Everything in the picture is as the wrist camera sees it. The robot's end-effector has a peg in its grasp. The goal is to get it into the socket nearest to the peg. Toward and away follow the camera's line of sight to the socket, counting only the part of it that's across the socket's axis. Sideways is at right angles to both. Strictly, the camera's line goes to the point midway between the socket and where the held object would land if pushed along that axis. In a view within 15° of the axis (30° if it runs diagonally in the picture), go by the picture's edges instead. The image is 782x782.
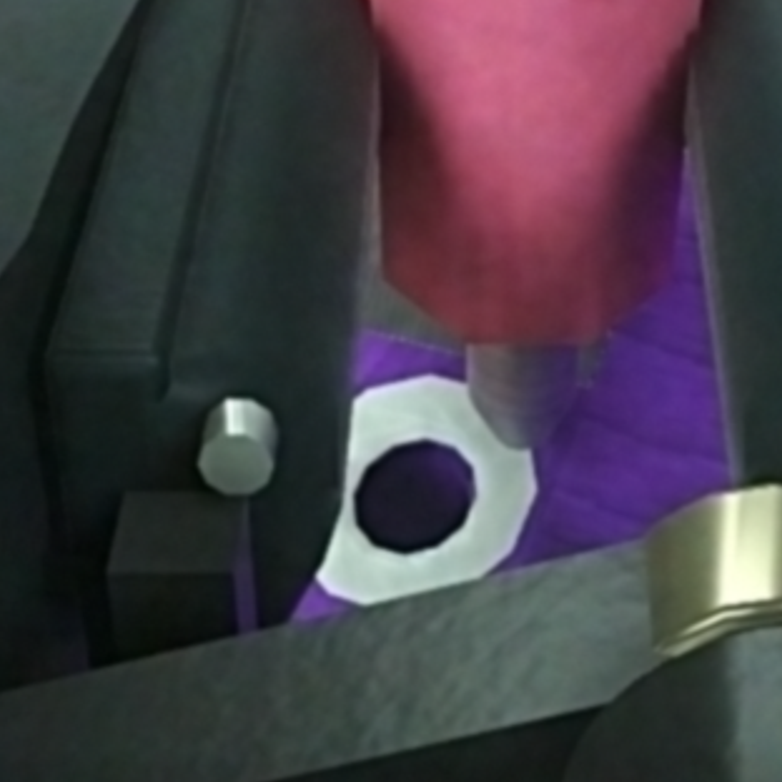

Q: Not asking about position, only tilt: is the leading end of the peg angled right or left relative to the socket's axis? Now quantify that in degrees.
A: Left, 16°
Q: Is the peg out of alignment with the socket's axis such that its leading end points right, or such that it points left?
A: Left
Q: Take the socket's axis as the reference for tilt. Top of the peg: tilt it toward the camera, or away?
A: Toward
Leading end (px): (520, 429)
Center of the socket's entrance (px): (411, 488)
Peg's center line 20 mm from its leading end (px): (527, 243)
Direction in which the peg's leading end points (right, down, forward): [-0.06, 0.74, 0.67]
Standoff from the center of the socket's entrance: 5 mm
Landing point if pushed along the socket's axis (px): (532, 457)
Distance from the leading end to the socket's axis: 10 mm
